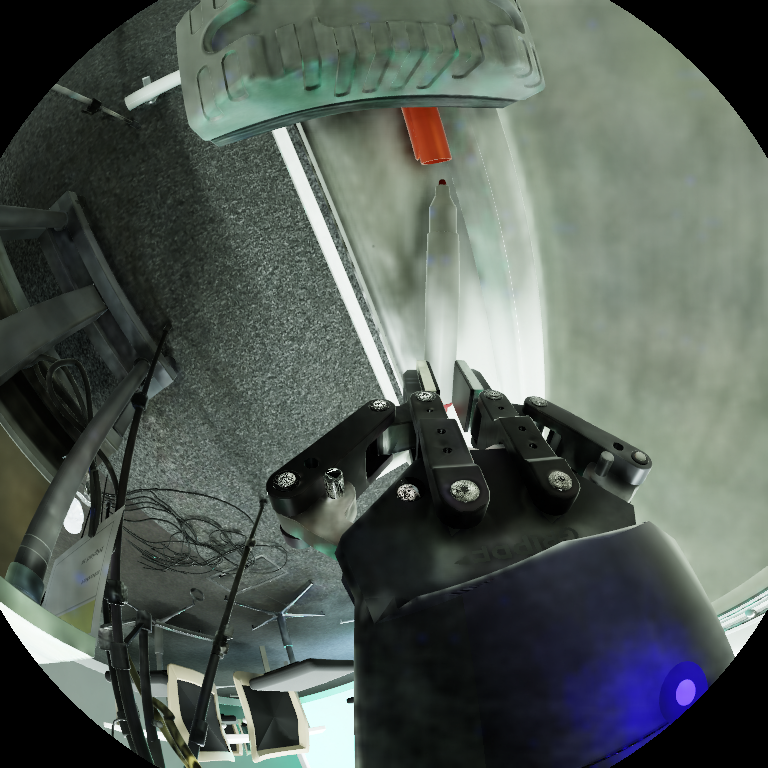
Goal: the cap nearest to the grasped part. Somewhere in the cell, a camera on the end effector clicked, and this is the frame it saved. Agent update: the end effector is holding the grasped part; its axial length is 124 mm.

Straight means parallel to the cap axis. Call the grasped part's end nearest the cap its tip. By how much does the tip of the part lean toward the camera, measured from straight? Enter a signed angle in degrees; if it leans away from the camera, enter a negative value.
-16°
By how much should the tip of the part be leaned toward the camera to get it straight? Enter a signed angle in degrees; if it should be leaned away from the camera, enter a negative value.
16°
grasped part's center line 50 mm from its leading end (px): (442, 272)
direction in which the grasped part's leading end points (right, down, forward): [0.00, -0.95, -0.31]
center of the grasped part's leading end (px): (442, 179)
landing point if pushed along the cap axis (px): (437, 161)
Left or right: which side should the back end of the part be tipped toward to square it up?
Right
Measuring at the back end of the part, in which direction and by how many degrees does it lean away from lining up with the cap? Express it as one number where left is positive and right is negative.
+10°
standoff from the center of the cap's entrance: 10 mm
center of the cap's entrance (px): (436, 161)
